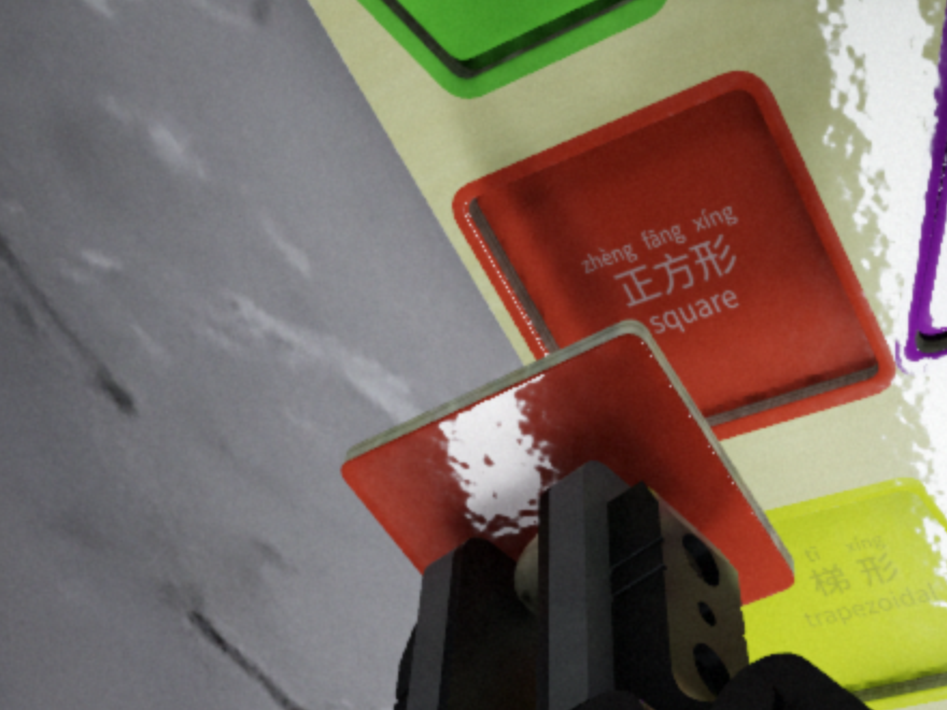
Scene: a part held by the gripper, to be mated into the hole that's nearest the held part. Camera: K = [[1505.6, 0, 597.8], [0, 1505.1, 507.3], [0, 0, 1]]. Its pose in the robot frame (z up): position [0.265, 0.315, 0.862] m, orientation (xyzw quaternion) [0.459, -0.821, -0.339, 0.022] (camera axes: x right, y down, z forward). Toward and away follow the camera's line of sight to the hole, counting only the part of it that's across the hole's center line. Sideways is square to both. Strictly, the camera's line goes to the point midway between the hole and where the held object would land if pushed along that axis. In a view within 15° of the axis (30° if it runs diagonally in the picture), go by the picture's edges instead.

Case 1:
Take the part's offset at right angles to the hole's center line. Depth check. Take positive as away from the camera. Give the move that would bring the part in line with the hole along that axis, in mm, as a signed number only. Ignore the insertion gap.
-12.3
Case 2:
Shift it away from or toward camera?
Toward
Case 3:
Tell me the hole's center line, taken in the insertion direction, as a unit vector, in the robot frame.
[0.00, 0.00, -1.00]
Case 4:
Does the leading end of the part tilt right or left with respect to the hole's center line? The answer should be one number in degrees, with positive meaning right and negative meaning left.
-12
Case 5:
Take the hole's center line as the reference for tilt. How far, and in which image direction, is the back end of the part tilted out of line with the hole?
12° to the right
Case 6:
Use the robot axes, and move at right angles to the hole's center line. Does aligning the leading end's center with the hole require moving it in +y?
no
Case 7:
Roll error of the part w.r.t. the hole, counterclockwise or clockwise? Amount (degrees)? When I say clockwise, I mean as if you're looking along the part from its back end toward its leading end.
counterclockwise, 1°
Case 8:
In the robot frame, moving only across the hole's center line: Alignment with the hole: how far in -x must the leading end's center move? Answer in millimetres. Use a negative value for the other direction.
-7.7
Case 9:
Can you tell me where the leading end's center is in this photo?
[572, 510]
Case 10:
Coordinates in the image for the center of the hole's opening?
[671, 289]
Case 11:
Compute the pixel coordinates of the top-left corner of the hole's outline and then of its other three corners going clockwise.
[460, 202], [748, 81], [885, 376], [608, 459]
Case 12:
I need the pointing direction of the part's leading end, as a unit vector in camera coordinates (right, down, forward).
[0.07, -0.61, 0.79]
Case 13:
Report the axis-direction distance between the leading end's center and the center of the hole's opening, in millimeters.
36.6 mm
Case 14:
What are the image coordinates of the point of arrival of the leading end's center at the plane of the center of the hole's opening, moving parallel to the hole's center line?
[647, 361]
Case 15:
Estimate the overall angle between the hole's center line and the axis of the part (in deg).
12°
